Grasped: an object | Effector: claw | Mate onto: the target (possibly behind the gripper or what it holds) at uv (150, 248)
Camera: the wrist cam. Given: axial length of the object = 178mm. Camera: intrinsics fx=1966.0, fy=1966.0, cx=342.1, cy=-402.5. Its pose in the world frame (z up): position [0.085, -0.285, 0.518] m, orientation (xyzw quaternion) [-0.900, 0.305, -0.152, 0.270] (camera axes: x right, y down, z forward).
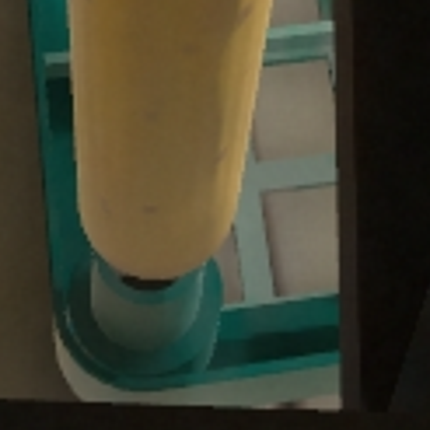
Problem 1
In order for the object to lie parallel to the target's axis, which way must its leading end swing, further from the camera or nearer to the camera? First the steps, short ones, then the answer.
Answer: If it were straight, the object would be seen about 19° from end-on
It's seen about 17° from end-on
Its back end leans 19 - 17 = 2° nearer to the camera, so its leading end points further from the camera
Final answer: Nearer
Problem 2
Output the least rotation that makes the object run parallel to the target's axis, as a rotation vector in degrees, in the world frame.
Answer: [-1, 2, 0]
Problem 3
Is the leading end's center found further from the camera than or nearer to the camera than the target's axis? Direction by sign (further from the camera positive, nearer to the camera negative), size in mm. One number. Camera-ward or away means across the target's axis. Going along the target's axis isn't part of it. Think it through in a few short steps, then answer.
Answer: Leading end at (158, 199), target at (150, 248)
Gap along the axis ≈ 34.7 mm
Pushed straight on, it lands at (149, 282)
Its miss has a component of 33.6 px nearer to the camera
Scale that way ≈ 7.27 px/mm
Offset = 33.6 / 7.27 = 4.6 mm
Final answer: -4.6
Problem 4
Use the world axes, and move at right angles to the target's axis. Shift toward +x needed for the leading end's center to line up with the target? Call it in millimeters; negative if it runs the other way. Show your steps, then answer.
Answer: Move to the right ≈ -0.4 mm, along [0.74, -0.67, 0.00]
Move further from the camera ≈ 4.6 mm, along [0.67, 0.74, 0.00]
x: -0.4 × 0.74 + 4.6 × 0.67 = 2.8 mm
Final answer: 2.8
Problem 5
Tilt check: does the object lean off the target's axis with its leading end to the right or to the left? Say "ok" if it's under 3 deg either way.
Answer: ok
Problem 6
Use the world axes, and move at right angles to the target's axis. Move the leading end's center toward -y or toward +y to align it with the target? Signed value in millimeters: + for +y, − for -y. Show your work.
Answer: Move to the right ≈ -0.4 mm, along [0.74, -0.67, 0.00]
Move further from the camera ≈ 4.6 mm, along [0.67, 0.74, 0.00]
y: -0.4 × -0.67 + 4.6 × 0.74 = 3.7 mm
Final answer: 3.7
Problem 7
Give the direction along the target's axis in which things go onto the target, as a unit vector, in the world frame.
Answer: [0.00, 0.00, -1.00]
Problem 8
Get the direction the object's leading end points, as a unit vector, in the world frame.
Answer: [0.03, 0.02, -1.00]
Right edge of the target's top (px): (206, 252)
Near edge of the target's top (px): (144, 305)
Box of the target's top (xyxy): [94, 194, 206, 305]
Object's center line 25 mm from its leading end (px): (162, 132)
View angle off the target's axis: 17 deg
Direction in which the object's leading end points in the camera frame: [-0.10, 0.55, 0.83]
